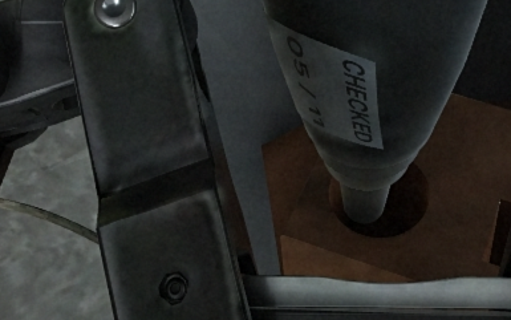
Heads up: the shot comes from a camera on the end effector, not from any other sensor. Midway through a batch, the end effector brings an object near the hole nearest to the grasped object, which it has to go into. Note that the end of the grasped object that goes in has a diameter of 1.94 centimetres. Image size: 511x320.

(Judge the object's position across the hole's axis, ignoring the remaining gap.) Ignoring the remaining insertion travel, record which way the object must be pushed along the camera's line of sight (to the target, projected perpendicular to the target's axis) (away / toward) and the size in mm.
Away, 5.3 mm

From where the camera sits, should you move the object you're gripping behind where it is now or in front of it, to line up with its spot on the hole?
Behind

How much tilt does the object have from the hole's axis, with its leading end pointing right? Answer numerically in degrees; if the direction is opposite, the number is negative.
0

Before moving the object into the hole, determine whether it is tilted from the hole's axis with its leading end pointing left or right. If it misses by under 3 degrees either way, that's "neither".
neither

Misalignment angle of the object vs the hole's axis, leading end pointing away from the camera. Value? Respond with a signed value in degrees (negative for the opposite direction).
+9

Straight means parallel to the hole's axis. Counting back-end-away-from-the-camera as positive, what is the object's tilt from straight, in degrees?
-9 degrees

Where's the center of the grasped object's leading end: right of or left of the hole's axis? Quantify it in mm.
3.7 mm left

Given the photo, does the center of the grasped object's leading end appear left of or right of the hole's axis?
left
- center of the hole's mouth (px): (379, 192)
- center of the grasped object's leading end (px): (364, 204)
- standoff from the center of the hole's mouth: 2.9 mm
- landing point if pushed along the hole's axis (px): (363, 210)
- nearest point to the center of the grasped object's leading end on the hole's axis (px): (379, 185)
